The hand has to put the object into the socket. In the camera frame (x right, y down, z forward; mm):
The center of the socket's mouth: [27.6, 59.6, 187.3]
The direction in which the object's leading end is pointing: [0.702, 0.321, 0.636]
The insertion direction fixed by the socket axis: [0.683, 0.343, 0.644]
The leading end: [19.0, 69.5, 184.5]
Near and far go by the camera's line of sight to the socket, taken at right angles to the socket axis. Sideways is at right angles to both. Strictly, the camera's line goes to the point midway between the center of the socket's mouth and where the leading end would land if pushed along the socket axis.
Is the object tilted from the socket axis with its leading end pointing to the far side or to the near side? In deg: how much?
Near side, 1°

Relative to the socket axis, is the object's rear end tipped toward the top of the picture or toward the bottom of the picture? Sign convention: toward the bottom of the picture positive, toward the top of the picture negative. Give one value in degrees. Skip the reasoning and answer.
1

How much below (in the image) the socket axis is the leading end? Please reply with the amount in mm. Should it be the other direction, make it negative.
12

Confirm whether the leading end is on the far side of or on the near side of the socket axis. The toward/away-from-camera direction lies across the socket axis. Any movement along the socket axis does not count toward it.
Far side
